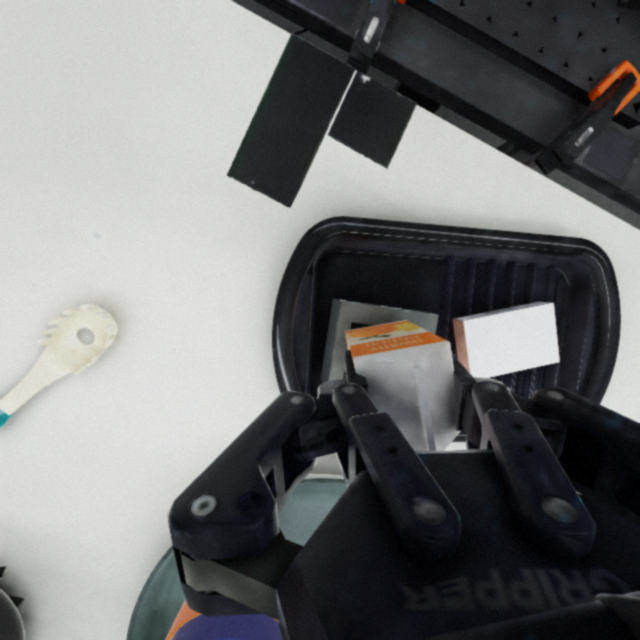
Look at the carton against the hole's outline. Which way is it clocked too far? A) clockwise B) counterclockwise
B

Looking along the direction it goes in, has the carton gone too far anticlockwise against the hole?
Yes

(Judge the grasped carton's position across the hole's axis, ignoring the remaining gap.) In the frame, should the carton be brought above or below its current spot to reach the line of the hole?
Below

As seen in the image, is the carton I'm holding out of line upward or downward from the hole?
upward

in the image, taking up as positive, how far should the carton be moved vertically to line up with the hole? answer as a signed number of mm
-2.4 mm

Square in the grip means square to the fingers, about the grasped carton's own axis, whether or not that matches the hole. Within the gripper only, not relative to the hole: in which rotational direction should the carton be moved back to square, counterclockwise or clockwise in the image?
Clockwise

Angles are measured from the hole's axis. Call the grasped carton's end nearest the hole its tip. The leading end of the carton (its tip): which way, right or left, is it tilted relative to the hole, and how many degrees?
Right, 8°

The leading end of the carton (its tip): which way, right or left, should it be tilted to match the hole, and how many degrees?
Left, 8°

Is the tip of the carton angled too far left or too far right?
Too far right
